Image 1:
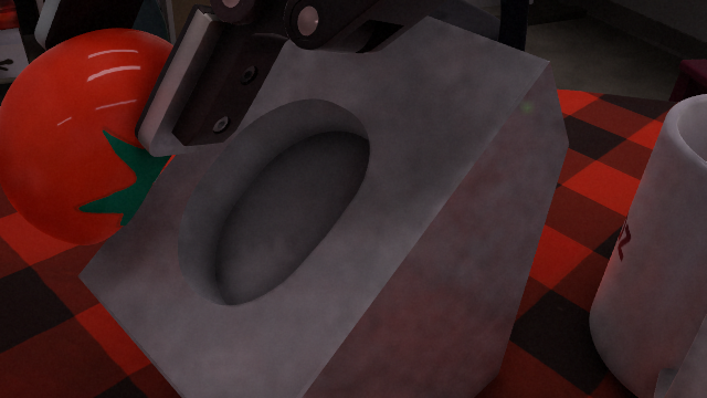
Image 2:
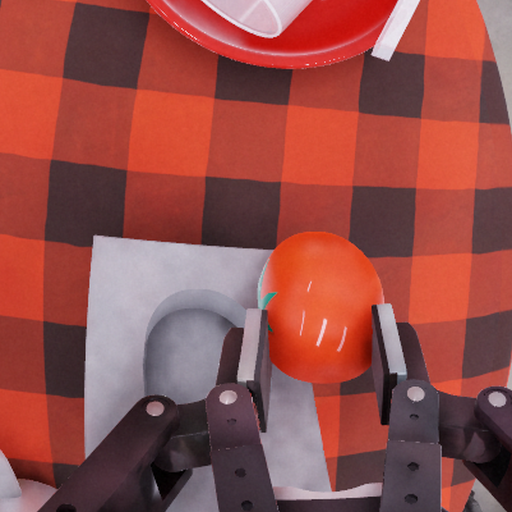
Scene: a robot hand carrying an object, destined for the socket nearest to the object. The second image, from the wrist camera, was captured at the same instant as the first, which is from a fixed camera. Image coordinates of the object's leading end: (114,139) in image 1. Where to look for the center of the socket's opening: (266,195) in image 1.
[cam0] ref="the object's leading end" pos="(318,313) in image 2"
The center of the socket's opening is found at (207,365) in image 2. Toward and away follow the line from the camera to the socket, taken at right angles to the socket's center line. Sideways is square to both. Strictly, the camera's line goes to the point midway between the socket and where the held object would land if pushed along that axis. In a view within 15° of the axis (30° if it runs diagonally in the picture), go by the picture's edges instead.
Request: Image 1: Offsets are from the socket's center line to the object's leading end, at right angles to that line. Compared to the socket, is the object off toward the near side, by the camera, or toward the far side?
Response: Toward the far side, 38 mm.

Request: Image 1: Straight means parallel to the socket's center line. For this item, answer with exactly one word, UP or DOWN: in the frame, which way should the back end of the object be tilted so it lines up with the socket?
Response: UP

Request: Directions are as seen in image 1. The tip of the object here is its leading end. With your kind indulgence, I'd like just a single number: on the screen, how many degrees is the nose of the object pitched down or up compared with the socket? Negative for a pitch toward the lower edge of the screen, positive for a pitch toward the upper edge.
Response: +14°
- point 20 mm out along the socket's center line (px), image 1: (223,159)
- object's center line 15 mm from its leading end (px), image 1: (66,123)
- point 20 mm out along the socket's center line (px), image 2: (215,345)
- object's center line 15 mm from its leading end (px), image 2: (325,286)
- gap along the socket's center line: 20 mm
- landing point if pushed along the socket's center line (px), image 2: (303,334)
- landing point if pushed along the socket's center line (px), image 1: (160,171)

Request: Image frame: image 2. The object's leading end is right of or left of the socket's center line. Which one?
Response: right

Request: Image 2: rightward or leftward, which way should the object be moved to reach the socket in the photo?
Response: leftward
